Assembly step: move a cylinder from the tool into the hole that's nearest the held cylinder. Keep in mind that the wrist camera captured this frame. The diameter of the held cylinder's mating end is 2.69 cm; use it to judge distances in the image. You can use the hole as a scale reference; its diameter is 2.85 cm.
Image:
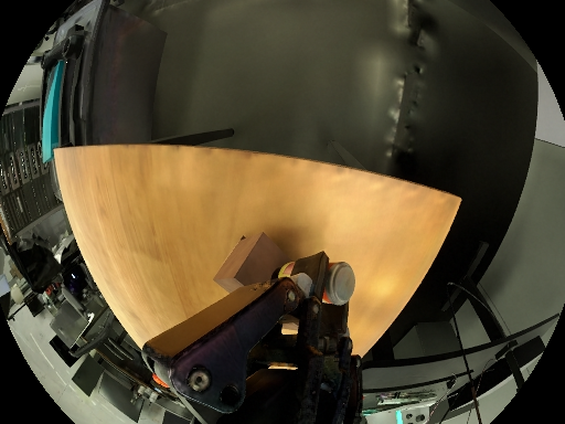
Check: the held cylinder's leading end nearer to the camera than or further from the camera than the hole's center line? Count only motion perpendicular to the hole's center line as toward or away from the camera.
further

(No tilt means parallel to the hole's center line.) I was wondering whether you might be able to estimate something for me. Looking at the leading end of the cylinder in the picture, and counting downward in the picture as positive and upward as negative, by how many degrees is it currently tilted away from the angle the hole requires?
-8.2°

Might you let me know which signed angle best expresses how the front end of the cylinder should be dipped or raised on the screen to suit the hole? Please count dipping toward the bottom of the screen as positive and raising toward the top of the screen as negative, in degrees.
+8.2°

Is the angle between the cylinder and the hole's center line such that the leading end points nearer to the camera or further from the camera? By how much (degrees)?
further, 3.6°

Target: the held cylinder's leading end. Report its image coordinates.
[290, 279]

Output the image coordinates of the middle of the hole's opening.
[284, 284]

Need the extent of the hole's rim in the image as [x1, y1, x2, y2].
[270, 266, 297, 302]

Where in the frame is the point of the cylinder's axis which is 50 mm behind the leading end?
[345, 283]

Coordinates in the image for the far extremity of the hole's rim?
[297, 282]

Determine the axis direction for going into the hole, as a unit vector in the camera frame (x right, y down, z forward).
[-0.67, 0.30, 0.68]

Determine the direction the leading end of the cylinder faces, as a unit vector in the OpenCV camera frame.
[-0.62, 0.17, 0.76]

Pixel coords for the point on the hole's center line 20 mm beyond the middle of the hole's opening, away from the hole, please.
[304, 282]

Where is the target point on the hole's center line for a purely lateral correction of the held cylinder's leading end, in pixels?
[287, 284]

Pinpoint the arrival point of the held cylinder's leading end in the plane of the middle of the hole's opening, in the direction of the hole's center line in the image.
[288, 279]
